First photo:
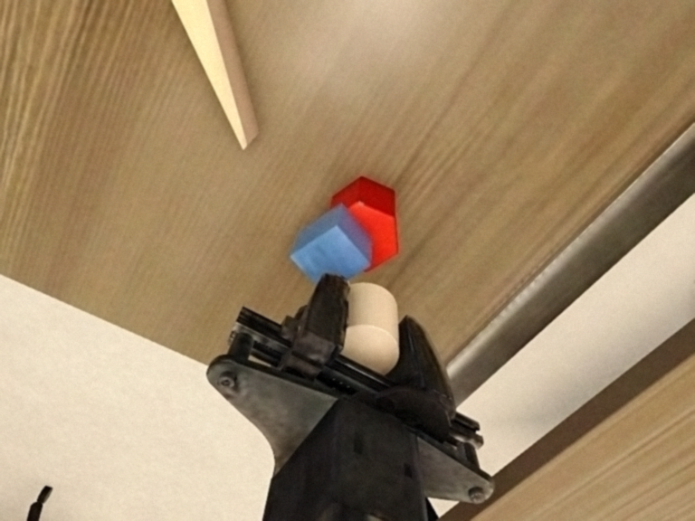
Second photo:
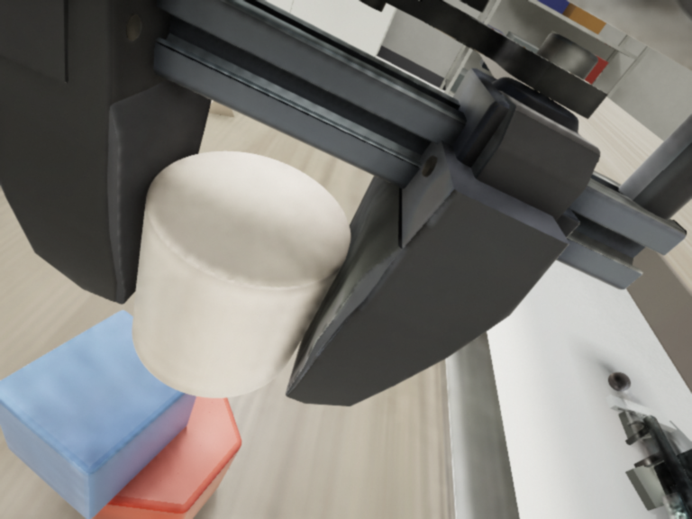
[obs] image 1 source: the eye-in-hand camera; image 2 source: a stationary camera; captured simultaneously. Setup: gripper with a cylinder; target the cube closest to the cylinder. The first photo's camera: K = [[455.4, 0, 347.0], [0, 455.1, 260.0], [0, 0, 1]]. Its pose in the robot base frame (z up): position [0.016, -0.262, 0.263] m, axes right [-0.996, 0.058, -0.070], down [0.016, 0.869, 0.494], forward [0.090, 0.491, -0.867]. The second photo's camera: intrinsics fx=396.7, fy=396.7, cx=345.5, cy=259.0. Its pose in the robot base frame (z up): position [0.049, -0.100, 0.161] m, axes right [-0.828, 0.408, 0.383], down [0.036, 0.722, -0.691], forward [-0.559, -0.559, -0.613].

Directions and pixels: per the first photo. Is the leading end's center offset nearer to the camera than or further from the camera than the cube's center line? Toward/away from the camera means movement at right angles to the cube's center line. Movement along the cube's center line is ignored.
further
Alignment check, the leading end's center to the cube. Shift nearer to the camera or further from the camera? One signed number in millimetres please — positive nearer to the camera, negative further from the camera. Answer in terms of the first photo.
6
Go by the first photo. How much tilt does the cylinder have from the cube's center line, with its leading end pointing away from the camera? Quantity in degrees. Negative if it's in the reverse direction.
-1
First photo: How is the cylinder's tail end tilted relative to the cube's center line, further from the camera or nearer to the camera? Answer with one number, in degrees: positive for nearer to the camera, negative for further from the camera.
-1
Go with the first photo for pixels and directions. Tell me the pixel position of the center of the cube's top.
(330, 261)
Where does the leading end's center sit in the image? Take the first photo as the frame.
(363, 309)
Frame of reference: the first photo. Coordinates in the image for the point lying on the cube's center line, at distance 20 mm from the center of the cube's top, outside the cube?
(325, 283)
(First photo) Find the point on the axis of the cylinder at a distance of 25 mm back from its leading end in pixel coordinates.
(361, 347)
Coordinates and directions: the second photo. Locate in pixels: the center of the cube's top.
(107, 379)
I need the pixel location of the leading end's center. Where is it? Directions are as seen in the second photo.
(220, 325)
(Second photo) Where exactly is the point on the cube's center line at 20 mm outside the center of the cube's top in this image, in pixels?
(109, 326)
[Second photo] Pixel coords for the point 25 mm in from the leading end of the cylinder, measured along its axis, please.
(251, 229)
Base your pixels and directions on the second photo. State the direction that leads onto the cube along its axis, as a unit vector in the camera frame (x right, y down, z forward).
[-0.38, 0.69, 0.61]
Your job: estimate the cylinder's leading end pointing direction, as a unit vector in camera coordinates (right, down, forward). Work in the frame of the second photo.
[-0.39, 0.68, 0.62]
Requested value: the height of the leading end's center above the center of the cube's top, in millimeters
29 mm
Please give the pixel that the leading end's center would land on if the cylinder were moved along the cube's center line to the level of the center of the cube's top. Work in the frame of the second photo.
(197, 397)
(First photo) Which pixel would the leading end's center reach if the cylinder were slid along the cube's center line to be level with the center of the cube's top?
(366, 276)
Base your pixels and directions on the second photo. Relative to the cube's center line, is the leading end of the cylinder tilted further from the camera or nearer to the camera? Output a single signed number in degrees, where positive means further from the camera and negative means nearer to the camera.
1
